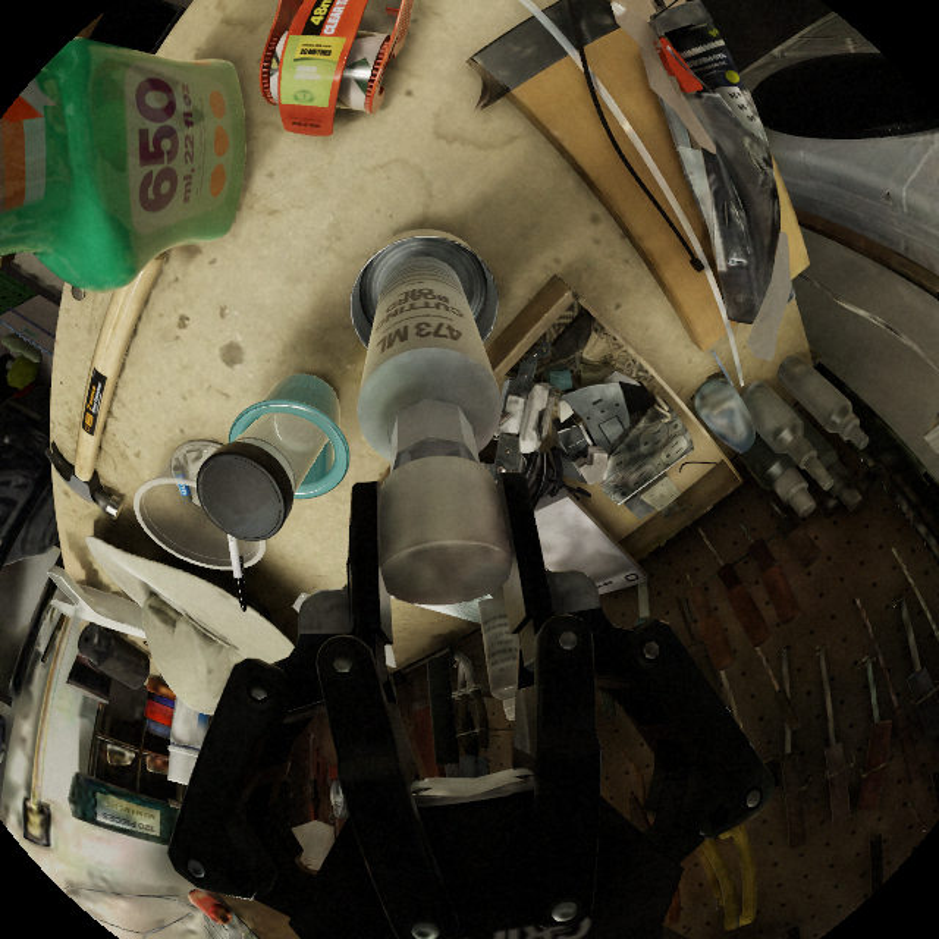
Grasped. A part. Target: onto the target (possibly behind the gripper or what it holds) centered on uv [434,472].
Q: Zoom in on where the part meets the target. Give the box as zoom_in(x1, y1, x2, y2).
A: zoom_in(250, 380, 510, 640)
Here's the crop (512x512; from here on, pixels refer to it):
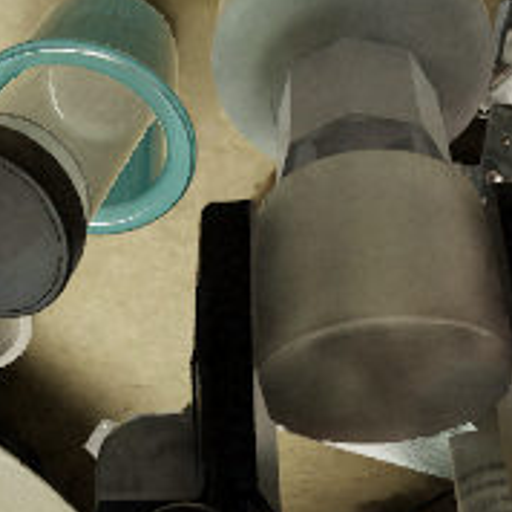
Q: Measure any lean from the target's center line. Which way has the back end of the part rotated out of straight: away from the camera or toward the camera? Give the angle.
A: Away from the camera, 4.6°
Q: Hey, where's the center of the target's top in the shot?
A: (363, 182)
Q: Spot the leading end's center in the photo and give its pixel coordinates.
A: (369, 229)
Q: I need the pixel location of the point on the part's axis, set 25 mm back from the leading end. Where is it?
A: (386, 390)
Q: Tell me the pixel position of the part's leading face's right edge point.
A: (484, 218)
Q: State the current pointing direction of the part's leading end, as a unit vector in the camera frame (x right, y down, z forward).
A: [-0.13, -0.74, 0.67]
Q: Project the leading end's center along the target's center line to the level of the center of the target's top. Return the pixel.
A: (364, 174)
